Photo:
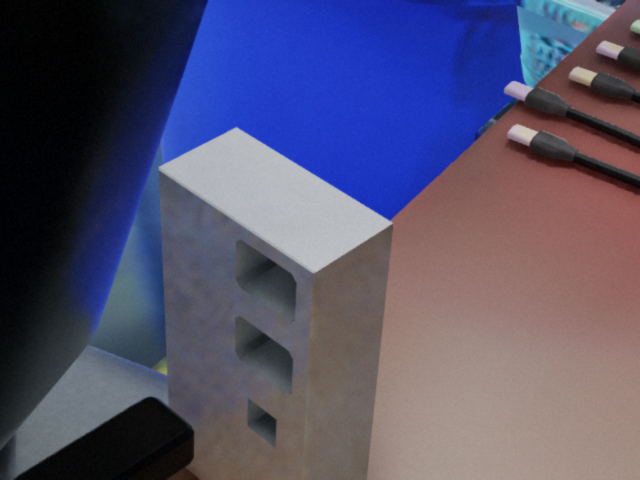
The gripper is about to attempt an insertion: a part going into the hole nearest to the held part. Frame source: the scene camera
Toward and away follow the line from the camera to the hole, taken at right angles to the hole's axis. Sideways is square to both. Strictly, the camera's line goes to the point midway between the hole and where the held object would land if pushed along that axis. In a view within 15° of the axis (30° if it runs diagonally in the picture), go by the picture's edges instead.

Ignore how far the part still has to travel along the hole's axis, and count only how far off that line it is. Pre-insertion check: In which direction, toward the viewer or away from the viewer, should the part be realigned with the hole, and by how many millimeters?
Toward the viewer, 3.5 mm
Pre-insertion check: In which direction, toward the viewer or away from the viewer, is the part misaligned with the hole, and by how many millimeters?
Away from the viewer, 3.5 mm
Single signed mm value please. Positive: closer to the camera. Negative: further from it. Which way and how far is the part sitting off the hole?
-3.5
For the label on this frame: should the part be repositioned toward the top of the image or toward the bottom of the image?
Top
